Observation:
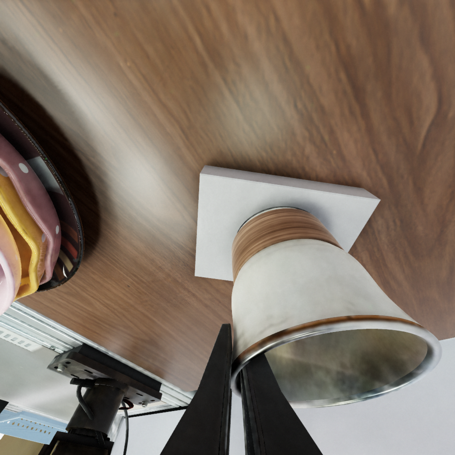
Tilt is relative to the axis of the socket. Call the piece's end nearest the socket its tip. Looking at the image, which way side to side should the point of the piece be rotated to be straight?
Right
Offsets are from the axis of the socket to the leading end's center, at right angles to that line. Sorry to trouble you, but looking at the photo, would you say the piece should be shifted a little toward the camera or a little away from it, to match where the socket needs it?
away
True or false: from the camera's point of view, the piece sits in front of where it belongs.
True
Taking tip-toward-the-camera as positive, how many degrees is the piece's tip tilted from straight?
3 degrees
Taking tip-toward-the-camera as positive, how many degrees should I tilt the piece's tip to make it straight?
-3 degrees
